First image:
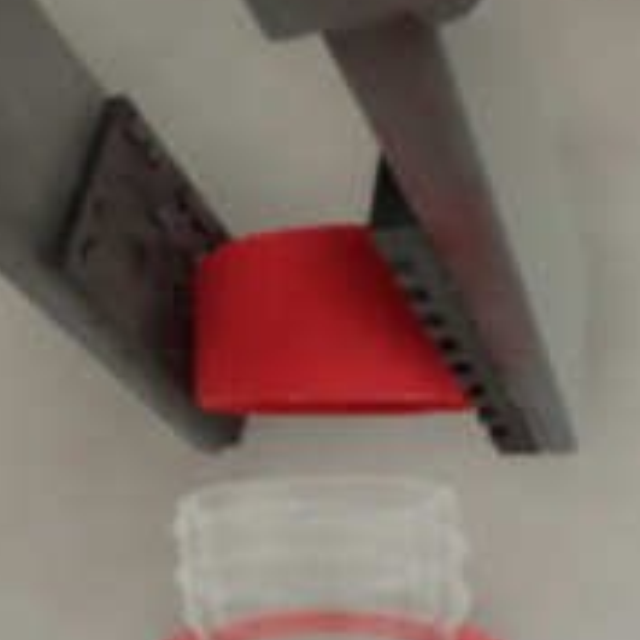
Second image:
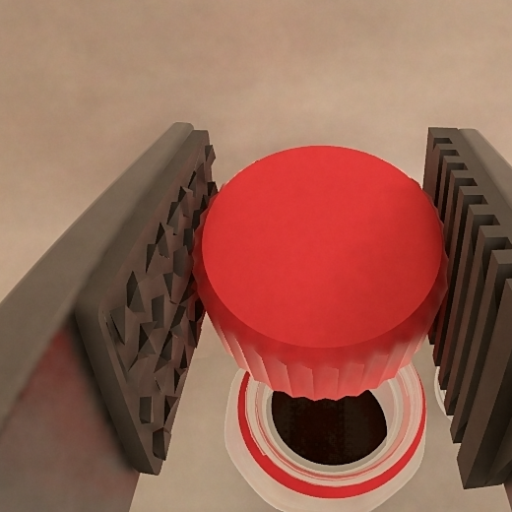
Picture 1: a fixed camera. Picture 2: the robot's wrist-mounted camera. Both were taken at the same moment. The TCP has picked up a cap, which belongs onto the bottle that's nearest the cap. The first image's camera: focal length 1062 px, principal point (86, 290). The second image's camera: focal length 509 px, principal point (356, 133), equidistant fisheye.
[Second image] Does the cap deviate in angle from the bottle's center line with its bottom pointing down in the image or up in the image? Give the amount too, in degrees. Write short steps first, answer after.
Bottom at (321, 297)
10 mm back along its center line: (321, 261)
If it were straight, that would be at (322, 273)
The difference has a component of 12.3 px up in the image
At about 7.7 px/mm, that's 12.3 / 7.7 = 1.6 mm
Its top leans asin(1.6 / 10) = 9° that way, so its bottom points down in the image
=> down, 9°
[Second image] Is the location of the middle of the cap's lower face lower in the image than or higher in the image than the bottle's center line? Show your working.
Bottom at (321, 297), bottle at (335, 400)
Gap along the axis ≈ 6.9 mm
Pushed straight on, it lands at (321, 310)
Its miss has a component of 90.2 px up in the image
Scale that way ≈ 6.55 px/mm
Offset = 90.2 / 6.55 = 13.8 mm
=> higher
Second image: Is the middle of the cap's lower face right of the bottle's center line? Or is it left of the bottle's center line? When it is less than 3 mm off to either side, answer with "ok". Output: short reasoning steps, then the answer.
Bottom at (321, 297), bottle at (335, 400)
Gap along the axis ≈ 6.9 mm
Pushed straight on, it lands at (321, 310)
Its miss has a component of 15.5 px left
Scale that way ≈ 6.87 px/mm
Offset = 15.5 / 6.87 = 2.3 mm
=> ok
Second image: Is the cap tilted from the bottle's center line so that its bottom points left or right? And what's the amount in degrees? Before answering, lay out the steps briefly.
Bottom at (321, 297)
10 mm back along its center line: (321, 261)
If it were straight, that would be at (322, 273)
The difference has a component of 1.4 px left
At about 8.28 px/mm, that's 1.4 / 8.28 = 0.2 mm
Its top leans asin(0.2 / 10) = 1° that way, so its bottom points right
=> right, 1°
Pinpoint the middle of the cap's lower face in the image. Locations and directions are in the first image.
(342, 407)
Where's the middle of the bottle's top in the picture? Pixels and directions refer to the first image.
(312, 497)
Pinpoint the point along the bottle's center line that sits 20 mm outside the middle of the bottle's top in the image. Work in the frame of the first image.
(295, 281)
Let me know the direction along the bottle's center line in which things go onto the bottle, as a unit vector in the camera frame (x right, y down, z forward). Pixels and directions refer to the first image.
[0.07, 1.00, -0.03]
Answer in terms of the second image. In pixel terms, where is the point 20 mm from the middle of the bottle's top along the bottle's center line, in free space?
(341, 384)
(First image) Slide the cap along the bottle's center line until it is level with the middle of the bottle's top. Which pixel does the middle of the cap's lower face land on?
(347, 473)
